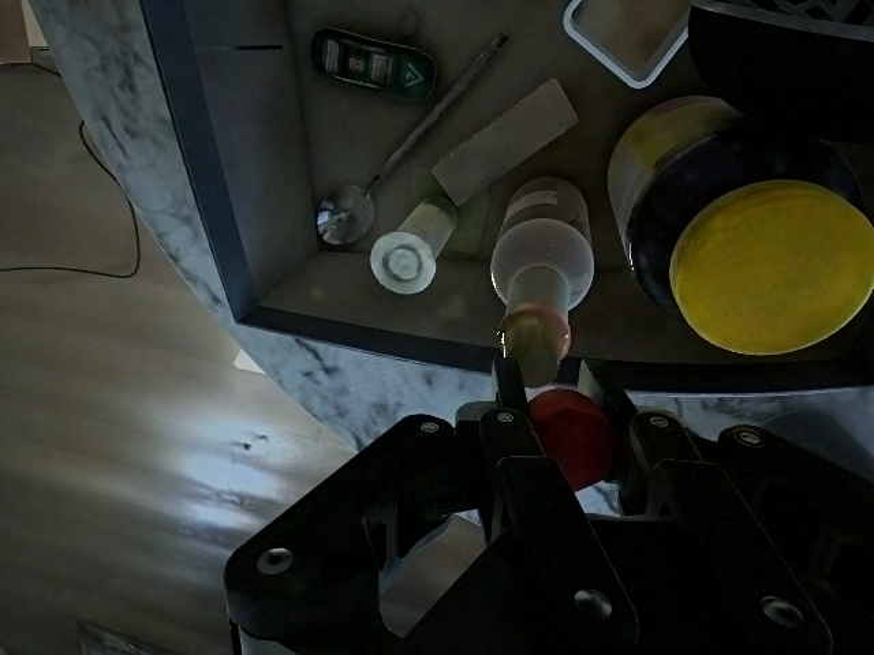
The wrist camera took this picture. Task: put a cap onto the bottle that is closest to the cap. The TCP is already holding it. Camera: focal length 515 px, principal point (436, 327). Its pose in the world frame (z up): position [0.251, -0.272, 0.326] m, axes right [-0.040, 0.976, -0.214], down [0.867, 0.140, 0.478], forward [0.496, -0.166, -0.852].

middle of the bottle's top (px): (530, 366)
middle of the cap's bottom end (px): (559, 427)
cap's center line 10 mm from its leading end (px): (567, 443)
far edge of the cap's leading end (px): (559, 464)
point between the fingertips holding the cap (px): (545, 384)
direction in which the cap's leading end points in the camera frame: [0.02, -0.24, 0.97]
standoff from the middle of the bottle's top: 30 mm
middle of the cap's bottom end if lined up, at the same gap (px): (524, 422)

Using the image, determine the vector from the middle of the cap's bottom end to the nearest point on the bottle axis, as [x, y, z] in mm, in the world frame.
[0.5, -9.8, 0.0]

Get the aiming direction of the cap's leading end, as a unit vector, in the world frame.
[0.27, -0.18, -0.95]

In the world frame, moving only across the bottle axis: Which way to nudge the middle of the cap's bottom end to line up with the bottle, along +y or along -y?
-y

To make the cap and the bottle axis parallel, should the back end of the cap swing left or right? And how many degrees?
left, 12 deg

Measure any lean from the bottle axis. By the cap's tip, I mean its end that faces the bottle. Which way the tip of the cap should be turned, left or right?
It should be turned to the right.

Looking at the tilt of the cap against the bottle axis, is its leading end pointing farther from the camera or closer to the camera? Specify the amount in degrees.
farther, 15 deg
